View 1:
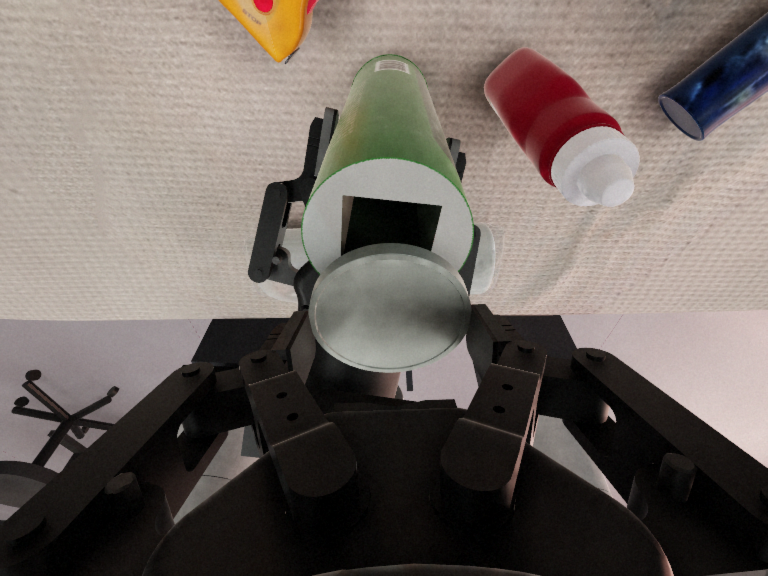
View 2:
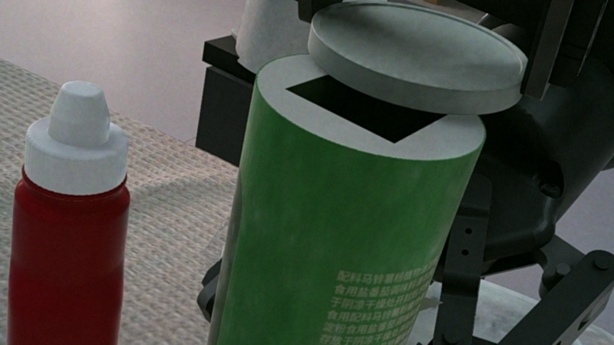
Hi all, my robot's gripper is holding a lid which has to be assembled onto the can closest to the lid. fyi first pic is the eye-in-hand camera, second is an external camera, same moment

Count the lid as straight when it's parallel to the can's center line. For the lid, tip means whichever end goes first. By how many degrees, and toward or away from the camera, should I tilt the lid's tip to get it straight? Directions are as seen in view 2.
3.2 degrees, toward the camera.
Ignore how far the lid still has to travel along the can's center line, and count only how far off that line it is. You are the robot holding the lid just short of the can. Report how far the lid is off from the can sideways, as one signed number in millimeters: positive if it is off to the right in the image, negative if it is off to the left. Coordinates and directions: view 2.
+9.2 mm
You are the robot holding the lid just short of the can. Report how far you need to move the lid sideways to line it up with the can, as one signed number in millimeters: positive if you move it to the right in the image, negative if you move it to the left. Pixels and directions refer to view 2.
-9.2 mm
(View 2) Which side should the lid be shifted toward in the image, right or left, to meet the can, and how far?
Left, 9.2 mm
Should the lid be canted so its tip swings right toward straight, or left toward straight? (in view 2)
Left
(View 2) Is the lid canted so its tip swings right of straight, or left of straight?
Right
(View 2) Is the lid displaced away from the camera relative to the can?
Yes
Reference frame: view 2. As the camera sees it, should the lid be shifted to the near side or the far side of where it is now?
the near side
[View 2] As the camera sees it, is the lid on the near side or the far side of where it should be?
the far side
